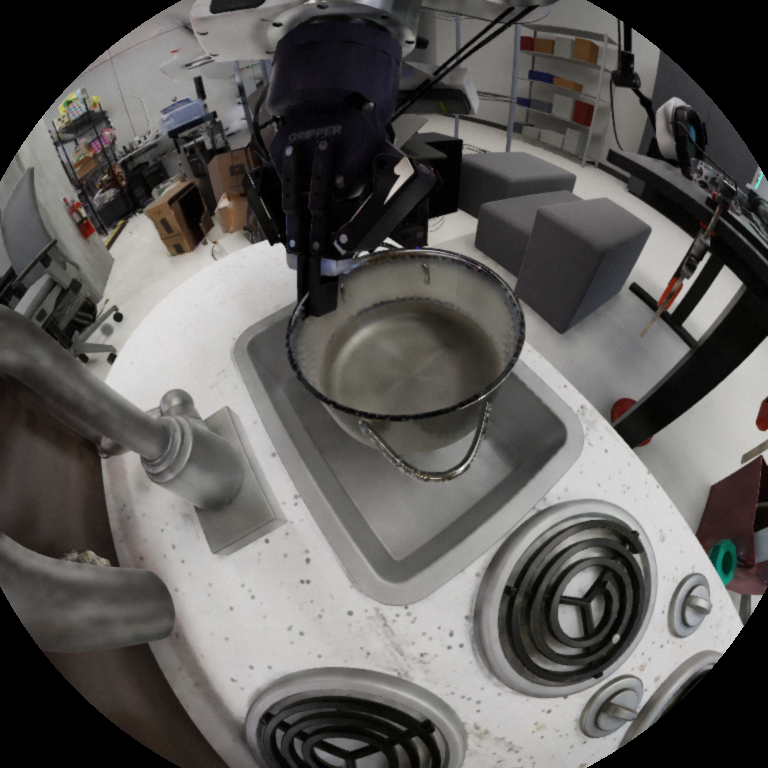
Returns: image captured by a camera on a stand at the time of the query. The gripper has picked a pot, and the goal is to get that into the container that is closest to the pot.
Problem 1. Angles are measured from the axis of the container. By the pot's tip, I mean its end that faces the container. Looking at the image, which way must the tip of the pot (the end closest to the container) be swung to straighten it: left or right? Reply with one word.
left
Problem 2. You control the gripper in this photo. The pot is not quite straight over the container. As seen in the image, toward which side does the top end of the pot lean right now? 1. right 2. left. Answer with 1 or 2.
2
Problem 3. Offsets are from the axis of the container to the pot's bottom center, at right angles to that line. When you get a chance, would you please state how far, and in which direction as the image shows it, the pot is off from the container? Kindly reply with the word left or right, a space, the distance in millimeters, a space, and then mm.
right 14 mm
